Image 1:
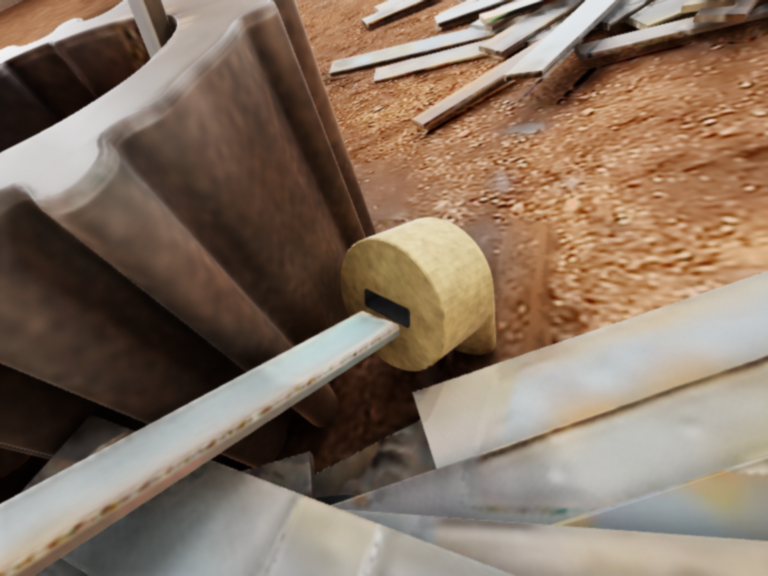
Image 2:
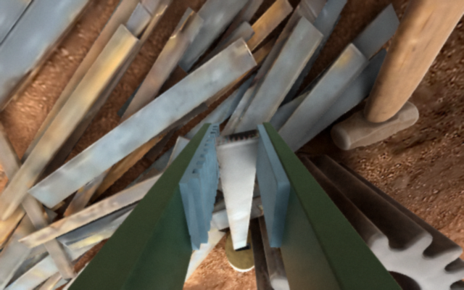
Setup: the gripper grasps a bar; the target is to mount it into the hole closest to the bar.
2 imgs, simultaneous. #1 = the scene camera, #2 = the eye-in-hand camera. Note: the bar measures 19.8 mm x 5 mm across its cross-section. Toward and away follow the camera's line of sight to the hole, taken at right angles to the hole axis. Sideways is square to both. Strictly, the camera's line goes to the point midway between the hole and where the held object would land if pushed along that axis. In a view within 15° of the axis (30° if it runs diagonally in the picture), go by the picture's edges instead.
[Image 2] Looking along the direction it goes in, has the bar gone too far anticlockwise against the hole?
Yes

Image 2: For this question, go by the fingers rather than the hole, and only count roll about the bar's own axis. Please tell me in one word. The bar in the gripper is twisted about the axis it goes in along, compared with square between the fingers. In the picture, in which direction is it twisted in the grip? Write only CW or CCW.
CCW

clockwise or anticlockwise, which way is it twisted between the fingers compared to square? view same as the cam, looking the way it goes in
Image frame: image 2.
anticlockwise

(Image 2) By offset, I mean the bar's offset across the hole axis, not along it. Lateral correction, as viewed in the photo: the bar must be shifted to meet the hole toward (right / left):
Right

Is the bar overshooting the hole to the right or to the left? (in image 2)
left
